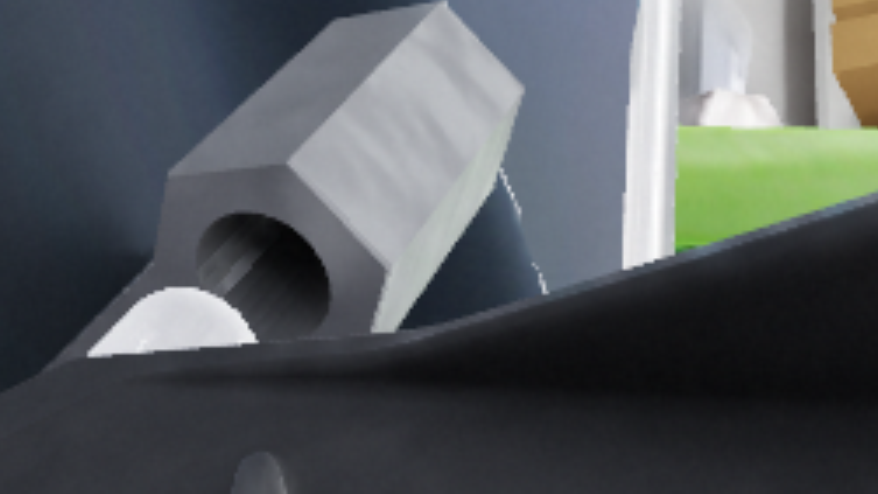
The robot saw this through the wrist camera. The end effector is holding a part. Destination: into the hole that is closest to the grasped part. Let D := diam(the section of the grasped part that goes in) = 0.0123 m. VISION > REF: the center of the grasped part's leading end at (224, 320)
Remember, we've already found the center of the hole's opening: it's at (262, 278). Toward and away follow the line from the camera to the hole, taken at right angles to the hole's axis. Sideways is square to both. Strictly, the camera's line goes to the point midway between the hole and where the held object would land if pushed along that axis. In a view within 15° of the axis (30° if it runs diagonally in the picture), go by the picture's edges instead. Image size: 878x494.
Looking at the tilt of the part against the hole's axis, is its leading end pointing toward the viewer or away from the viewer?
toward
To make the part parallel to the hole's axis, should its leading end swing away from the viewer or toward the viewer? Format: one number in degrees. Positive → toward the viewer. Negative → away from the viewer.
-15
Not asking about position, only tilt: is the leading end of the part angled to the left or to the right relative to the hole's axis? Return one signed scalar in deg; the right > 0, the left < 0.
+1
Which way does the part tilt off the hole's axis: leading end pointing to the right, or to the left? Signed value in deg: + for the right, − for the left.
+1
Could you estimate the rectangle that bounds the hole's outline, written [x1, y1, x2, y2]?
[196, 212, 330, 341]
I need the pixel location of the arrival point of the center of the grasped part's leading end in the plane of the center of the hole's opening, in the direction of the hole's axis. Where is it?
(267, 270)
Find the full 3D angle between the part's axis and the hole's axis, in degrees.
15
